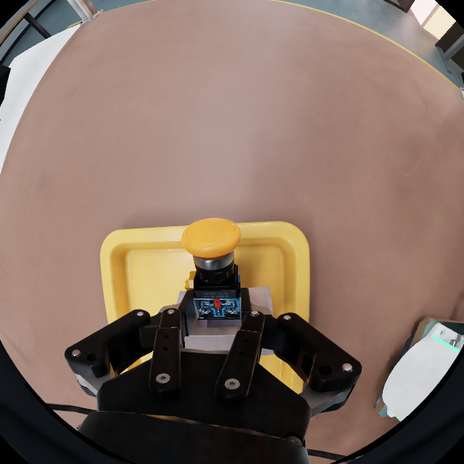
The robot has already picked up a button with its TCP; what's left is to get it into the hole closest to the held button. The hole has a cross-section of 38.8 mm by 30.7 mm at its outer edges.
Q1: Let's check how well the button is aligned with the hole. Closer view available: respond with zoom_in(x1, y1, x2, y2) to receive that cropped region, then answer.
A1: zoom_in(150, 220, 300, 370)
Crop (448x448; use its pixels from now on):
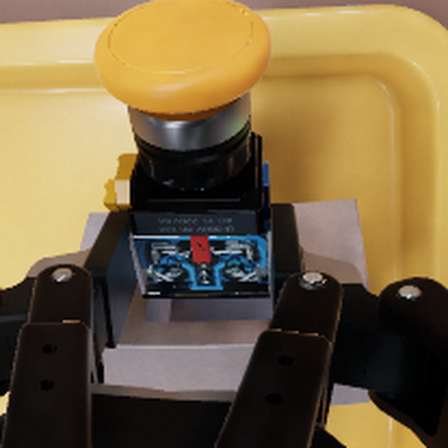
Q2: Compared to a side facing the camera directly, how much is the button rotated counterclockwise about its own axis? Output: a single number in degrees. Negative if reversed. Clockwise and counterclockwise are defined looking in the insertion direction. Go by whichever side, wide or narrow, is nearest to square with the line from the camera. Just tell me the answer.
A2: -8.7
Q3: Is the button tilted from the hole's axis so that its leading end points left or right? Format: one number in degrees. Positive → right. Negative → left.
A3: -4.0
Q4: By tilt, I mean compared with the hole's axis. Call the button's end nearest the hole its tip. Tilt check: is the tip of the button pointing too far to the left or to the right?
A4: left
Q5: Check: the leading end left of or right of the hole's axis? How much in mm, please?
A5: right, 1.0 mm
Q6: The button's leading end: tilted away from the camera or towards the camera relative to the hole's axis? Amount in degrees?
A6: towards, 0.2 degrees
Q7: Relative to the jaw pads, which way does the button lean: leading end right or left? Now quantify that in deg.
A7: right, 2.4 degrees
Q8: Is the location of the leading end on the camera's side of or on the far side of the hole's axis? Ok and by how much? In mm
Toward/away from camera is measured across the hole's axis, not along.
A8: camera's side, 4.5 mm
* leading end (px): (209, 260)
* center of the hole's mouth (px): (211, 280)
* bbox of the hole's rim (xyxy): [145, 239, 274, 322]
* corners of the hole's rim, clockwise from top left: (156, 244), (273, 239), (274, 318), (145, 322)
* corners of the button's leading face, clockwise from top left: (153, 225), (271, 223), (273, 298), (142, 298)
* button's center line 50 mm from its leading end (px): (192, 129)
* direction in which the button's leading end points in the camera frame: [0.05, 0.85, 0.52]
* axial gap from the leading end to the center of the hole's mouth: 15.8 mm
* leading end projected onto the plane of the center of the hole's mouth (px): (217, 290)
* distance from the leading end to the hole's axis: 4.6 mm
